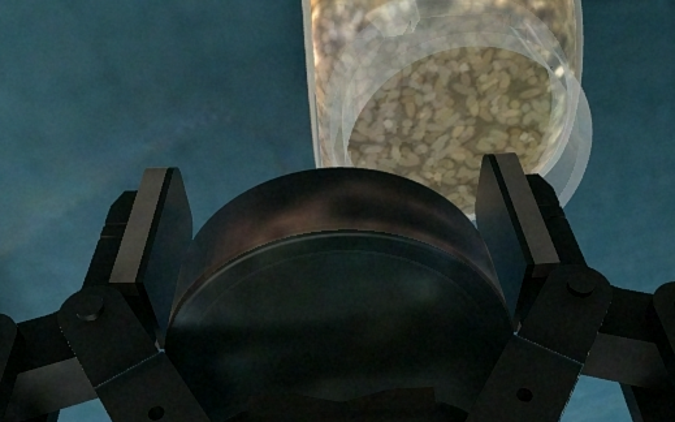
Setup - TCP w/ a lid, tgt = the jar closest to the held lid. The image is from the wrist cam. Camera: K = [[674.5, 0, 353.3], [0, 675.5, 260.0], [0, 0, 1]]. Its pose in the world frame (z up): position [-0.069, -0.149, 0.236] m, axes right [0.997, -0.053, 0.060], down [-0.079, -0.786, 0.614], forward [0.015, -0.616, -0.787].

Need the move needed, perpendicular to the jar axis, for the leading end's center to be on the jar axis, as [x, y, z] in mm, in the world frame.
[31.4, 13.7, 0.0]
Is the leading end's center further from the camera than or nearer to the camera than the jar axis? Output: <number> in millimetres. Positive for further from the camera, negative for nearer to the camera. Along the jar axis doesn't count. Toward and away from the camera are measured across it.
8.6
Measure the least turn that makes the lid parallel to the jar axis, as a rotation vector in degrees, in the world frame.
[0, 0, 0]
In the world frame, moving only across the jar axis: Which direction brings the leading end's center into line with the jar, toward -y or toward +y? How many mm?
+y, 13.7 mm
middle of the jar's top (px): (462, 160)
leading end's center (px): (337, 302)
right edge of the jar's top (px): (593, 132)
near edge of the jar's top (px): (446, 33)
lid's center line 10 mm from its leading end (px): (339, 336)
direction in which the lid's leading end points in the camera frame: [-0.06, -0.61, 0.79]
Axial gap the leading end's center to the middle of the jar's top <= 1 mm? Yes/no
no
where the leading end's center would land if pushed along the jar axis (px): (332, 219)
